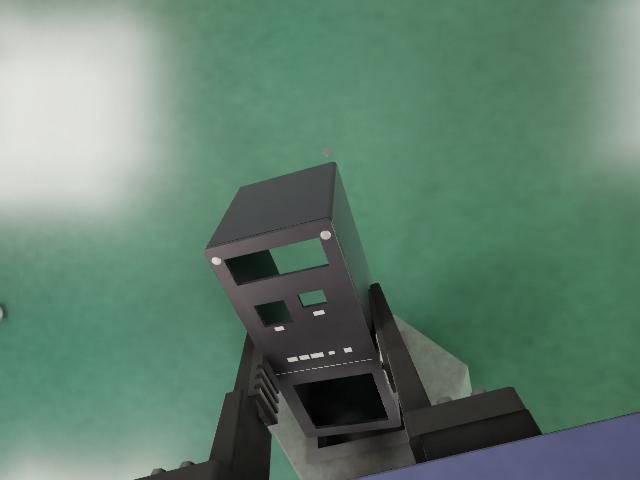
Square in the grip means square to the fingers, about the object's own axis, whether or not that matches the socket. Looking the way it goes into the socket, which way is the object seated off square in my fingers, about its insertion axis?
Clockwise
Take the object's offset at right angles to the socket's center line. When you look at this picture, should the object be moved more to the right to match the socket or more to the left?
right
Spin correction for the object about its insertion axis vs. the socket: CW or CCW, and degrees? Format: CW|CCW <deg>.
CCW 6
